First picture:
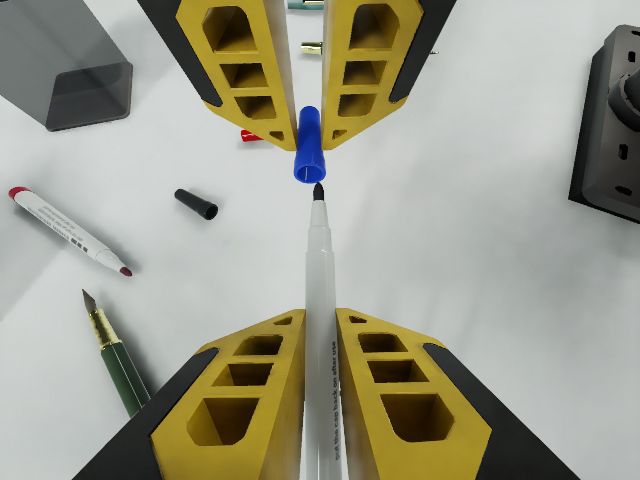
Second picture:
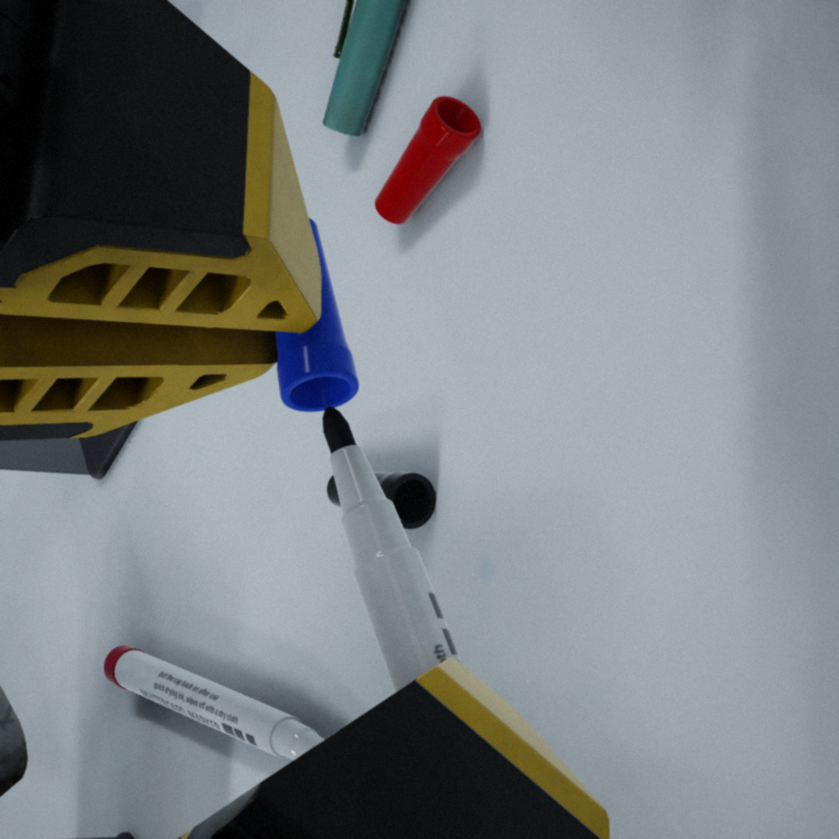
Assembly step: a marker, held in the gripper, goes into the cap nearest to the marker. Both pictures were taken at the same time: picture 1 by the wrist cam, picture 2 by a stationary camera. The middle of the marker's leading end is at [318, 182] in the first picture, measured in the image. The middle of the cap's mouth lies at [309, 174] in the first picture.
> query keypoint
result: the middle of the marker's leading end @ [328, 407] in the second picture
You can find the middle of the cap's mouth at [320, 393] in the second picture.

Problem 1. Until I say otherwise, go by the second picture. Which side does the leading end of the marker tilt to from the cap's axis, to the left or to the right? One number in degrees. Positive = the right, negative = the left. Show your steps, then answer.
Leading end at [328, 407]
30 mm back along its center line: [387, 566]
If it were straight, that would be at [357, 567]
The difference has a component of 29.3 px to the right
At about 6.11 px/mm, that's 29.3 / 6.11 = 4.8 mm
Its back end leans asin(4.8 / 30) = 9° that way, so its leading end points to the left
Answer: -9
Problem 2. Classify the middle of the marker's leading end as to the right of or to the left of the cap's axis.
right
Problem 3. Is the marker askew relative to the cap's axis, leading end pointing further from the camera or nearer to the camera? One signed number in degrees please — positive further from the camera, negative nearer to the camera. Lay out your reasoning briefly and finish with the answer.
If it were straight, the marker would be seen about 62° from end-on
It's seen about 69° from end-on
Its back end leans 69 - 62 = 7° further from the camera, so its leading end points nearer to the camera
Answer: -7
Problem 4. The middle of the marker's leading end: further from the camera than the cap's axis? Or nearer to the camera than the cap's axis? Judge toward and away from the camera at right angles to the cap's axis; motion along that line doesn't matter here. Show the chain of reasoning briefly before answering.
The second picture: leading end at [328, 407], cap at [320, 393]
The first picture: leading end at [318, 182], cap at [309, 174]
Let g be the gap along the axis, d the offset away from the second picture's camera, and s the offset to the right in the second picture
s ≈ 0.9 mm
In the second picture it looks 2.7 mm out along the axis: 0.87 g + 0.49 d = 2.7
In the first picture it looks 3.5 mm across the axis (right is positive): -0.77 d + 0.63 s = 3.5
Solving: g = 5.2 mm, d = -3.8 mm
Answer: nearer
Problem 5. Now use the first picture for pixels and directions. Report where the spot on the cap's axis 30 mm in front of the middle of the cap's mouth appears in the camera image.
[310, 239]
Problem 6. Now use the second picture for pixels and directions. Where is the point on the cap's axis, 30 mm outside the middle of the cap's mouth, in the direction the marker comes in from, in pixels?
[348, 548]
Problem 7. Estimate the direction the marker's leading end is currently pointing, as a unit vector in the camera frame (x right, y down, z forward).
[-0.34, -0.88, 0.34]
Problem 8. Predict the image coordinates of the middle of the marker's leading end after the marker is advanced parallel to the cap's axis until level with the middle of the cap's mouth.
[323, 381]
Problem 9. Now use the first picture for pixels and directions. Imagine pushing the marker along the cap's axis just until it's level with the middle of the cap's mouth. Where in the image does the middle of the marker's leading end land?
[318, 171]
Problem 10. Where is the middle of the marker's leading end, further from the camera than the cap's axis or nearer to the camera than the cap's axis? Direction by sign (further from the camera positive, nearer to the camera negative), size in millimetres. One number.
-1.6
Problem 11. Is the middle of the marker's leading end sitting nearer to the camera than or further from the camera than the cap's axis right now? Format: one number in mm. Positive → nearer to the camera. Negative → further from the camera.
1.6
